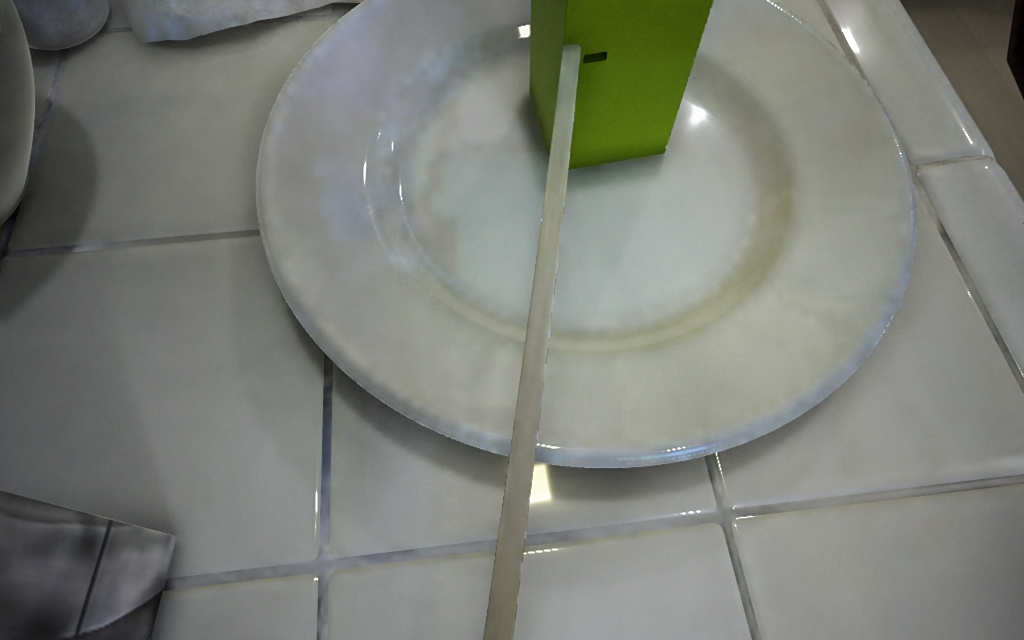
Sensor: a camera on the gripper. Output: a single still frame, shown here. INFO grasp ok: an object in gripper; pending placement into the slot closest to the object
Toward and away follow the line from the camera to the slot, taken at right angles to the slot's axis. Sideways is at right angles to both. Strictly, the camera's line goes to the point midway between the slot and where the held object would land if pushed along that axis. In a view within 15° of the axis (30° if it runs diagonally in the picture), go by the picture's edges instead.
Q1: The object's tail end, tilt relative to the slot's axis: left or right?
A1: Left

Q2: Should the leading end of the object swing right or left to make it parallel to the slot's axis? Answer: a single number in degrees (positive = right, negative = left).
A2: -17.5

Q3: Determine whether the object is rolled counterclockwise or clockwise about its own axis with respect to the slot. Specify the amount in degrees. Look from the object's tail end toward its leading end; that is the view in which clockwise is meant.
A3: Counterclockwise, 4.4°

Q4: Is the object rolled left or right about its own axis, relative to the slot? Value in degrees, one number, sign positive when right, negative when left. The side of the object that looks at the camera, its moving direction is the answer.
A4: -4.4

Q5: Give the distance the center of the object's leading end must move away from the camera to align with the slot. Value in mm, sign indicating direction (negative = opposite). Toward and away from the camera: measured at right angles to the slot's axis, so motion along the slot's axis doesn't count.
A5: +8.4

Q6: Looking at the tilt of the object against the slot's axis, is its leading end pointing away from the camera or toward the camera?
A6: Away

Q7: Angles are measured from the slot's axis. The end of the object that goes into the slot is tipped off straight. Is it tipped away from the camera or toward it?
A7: away
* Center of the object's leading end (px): (572, 46)
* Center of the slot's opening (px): (595, 57)
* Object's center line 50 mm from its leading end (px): (553, 191)
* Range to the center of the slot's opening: 18.4 cm
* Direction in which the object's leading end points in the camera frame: [0.13, -0.89, 0.44]
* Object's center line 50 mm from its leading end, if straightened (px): (624, 191)
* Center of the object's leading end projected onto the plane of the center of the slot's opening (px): (571, 43)
